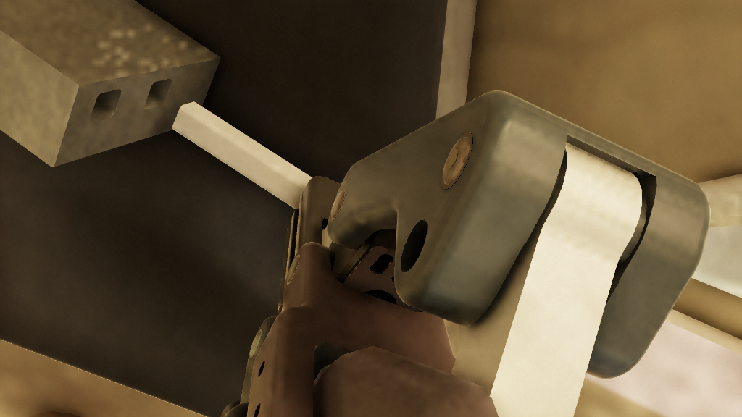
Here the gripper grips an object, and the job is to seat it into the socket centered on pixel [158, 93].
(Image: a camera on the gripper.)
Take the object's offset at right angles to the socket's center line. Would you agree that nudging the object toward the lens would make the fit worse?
No

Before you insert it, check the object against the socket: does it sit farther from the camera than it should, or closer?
Farther

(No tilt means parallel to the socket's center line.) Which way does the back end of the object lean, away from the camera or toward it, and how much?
Away from the camera, 3 degrees.

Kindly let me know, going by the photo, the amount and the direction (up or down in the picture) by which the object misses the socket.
Down, 0.8 mm

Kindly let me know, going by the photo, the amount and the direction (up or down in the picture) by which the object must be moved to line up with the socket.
Up, 0.8 mm
